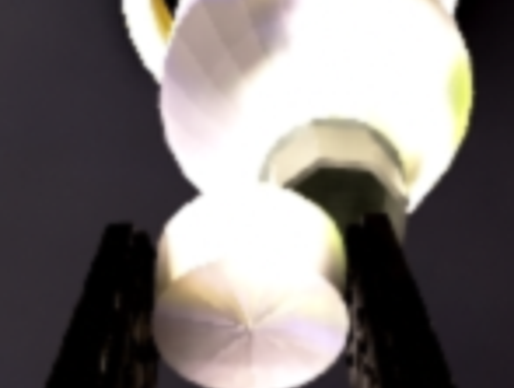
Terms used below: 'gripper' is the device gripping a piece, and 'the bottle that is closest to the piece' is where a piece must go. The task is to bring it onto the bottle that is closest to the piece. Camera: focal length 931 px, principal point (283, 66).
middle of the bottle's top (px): (339, 220)
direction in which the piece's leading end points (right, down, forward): [-0.02, -0.52, 0.85]
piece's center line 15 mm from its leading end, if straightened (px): (251, 304)
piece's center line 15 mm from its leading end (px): (250, 321)
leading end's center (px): (251, 249)
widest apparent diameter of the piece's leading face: 179 px
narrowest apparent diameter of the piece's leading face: 134 px
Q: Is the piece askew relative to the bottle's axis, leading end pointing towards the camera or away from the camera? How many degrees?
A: towards, 12°
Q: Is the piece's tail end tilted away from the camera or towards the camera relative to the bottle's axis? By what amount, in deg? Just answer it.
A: away, 12°
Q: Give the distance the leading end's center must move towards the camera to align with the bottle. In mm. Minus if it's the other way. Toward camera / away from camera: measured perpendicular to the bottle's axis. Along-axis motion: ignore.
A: 0.2
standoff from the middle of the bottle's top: 6.0 mm
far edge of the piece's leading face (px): (259, 312)
